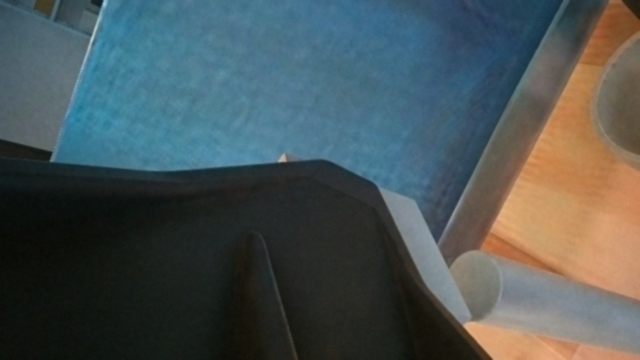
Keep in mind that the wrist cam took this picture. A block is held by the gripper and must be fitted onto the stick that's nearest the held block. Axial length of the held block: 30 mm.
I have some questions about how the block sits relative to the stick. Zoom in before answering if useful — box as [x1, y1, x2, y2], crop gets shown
[330, 80, 610, 360]
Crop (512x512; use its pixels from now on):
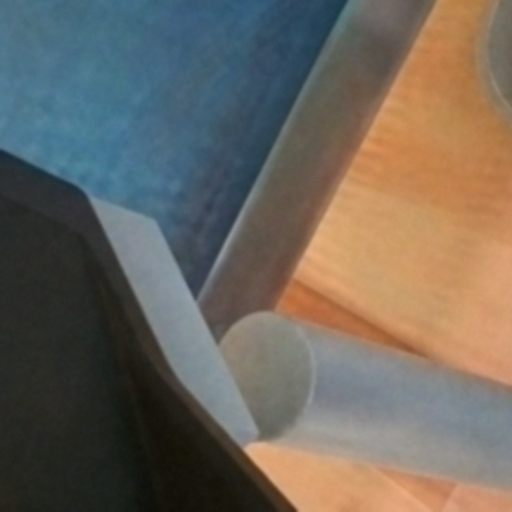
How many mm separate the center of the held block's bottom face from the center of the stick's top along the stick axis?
18.1 mm
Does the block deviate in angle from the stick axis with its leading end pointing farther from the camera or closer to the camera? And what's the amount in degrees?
Closer, 1 degree
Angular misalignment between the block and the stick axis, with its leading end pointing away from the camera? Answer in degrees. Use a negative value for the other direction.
-1
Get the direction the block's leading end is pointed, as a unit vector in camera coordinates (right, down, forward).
[0.83, 0.29, 0.47]
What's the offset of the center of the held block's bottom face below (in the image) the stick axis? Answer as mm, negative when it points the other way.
6.0
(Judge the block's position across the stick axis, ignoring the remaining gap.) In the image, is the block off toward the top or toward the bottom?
Bottom
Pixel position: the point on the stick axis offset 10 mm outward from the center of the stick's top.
[197, 358]
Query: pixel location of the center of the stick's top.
[258, 374]
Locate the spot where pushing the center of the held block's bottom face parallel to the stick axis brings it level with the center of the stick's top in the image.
[233, 423]
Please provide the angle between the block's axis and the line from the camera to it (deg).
50 degrees
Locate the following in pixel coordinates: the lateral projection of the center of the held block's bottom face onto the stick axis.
[143, 344]
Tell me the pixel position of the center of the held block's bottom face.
[116, 398]
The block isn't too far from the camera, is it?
Yes, it is.
